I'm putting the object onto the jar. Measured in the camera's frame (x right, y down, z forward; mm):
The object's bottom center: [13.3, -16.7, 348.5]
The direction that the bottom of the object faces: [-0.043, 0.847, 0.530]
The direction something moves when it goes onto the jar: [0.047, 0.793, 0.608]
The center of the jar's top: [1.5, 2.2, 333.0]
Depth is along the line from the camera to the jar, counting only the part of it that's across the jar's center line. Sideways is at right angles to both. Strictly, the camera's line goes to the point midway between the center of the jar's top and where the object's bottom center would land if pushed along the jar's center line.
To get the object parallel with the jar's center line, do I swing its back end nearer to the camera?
Yes
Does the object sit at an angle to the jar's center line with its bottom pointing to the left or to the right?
Left
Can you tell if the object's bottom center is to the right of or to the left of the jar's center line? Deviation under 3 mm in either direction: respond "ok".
Right
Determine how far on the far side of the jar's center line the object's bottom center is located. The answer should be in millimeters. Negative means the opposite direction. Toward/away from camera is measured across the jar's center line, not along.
23.7
